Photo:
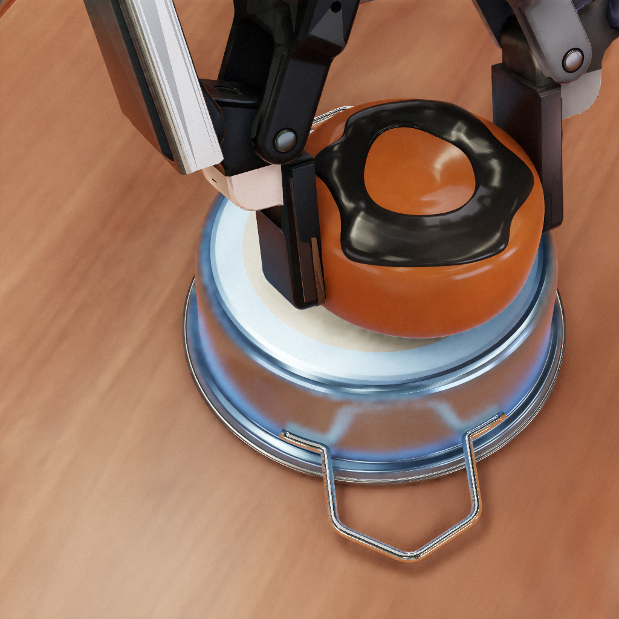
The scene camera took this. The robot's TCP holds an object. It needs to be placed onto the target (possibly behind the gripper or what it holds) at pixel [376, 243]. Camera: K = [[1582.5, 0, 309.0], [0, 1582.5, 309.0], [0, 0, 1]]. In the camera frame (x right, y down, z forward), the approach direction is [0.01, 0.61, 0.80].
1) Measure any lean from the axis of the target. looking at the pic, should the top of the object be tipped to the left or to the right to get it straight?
left

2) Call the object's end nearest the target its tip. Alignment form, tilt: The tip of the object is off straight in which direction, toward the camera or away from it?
The tip is off straight by 4° toward the camera.

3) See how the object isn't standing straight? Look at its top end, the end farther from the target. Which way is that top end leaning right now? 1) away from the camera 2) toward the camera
1

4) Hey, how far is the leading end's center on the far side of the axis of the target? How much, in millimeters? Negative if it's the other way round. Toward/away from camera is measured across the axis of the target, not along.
-6.5

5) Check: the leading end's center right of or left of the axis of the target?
Right

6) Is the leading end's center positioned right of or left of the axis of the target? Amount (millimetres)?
7.4 mm right
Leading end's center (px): [406, 248]
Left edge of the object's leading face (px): [285, 236]
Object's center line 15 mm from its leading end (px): [413, 204]
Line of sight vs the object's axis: 43 degrees
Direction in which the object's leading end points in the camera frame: [-0.07, 0.65, 0.76]
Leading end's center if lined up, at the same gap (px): [376, 226]
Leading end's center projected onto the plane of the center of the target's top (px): [405, 265]
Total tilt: 6 degrees
